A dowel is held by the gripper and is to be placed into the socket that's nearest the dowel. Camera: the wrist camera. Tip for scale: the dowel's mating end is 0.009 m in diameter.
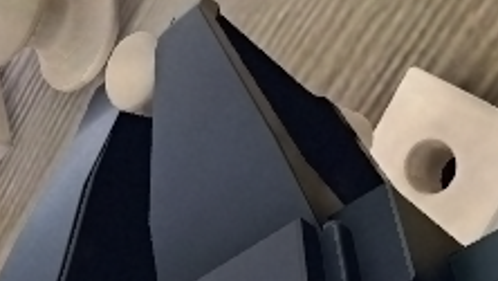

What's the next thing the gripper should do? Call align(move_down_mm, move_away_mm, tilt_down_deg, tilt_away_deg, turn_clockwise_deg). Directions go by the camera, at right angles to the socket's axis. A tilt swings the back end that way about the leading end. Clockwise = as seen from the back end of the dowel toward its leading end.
align(-0.4, -4.1, -1, 4, 0)
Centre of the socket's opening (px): [428, 165]
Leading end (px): [349, 139]
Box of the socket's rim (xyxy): [403, 139, 454, 193]
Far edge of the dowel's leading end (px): [327, 130]
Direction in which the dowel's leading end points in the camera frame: [0.61, 0.25, 0.75]
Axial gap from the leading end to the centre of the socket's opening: 20 mm
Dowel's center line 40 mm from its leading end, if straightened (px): [173, 73]
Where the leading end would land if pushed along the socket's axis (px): [409, 161]
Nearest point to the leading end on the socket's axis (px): [370, 144]
